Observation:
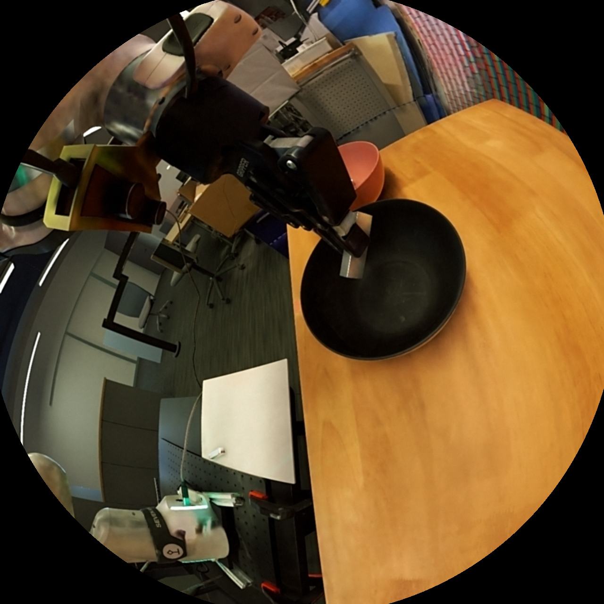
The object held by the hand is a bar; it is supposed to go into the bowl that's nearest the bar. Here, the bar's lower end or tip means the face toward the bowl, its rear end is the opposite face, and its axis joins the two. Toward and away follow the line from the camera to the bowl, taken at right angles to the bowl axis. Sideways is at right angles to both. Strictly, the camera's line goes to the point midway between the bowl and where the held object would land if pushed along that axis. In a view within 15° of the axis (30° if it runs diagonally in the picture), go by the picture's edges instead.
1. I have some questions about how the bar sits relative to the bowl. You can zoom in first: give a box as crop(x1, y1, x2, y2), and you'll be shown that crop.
crop(210, 170, 480, 440)
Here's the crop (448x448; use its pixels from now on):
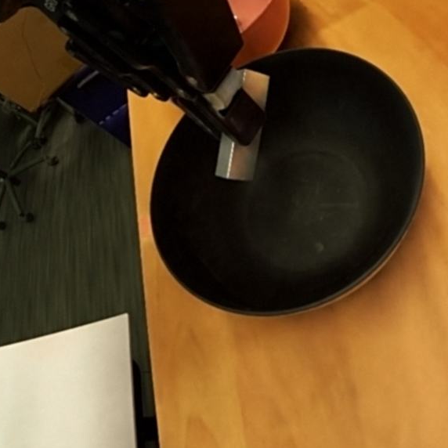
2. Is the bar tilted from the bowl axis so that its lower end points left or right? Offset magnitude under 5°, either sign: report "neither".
Right
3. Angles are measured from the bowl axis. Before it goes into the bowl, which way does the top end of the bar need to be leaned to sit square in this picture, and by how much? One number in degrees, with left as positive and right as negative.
-31°
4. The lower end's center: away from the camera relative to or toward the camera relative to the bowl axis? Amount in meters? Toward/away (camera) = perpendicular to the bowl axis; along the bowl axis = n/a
Away, 0.011 m
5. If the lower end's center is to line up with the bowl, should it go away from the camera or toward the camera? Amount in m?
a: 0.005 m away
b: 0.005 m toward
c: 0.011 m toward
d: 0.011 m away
c
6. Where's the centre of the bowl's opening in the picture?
(268, 158)
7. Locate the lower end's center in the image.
(255, 128)
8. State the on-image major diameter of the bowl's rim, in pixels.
289 px
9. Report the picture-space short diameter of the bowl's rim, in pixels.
239 px
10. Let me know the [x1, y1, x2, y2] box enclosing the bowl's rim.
[151, 49, 420, 312]
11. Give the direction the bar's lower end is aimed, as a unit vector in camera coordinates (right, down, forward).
[0.93, 0.06, 0.36]
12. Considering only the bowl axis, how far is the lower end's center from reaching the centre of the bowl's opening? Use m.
0.014 m
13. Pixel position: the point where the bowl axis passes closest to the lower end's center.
(257, 145)
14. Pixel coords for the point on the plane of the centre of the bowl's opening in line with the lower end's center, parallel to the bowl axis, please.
(265, 141)
